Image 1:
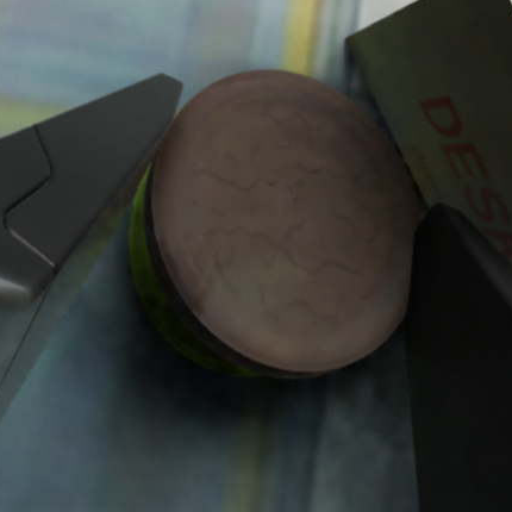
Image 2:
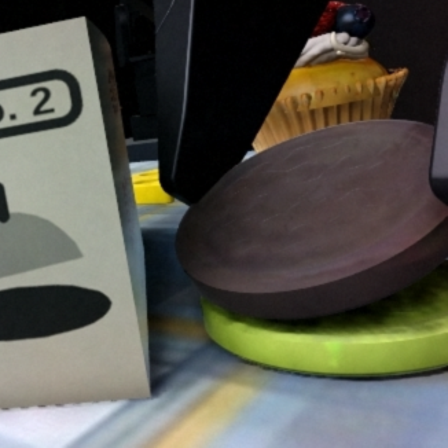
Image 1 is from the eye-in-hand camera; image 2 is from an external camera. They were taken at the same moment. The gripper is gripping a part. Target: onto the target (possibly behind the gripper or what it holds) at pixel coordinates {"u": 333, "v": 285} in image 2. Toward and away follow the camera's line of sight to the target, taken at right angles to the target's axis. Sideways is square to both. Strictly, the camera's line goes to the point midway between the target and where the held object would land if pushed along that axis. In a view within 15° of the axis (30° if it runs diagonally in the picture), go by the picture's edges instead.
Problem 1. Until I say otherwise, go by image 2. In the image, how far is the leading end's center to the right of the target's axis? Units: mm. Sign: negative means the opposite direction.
-1
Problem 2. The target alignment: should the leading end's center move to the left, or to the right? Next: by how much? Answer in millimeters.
right, 1 mm
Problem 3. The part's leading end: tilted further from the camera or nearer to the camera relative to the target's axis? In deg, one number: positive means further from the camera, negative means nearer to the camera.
21
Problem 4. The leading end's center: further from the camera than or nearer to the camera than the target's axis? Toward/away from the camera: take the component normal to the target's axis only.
nearer
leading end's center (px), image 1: (281, 211)
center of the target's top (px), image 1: (262, 225)
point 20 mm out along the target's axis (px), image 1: (293, 238)
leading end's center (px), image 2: (317, 225)
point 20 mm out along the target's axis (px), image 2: (317, 169)
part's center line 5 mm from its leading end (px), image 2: (305, 202)
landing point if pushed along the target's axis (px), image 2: (326, 291)
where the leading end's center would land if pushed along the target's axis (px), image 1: (265, 207)
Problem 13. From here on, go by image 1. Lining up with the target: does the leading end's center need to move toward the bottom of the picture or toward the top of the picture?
down
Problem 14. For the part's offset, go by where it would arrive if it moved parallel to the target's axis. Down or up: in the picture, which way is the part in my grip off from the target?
up
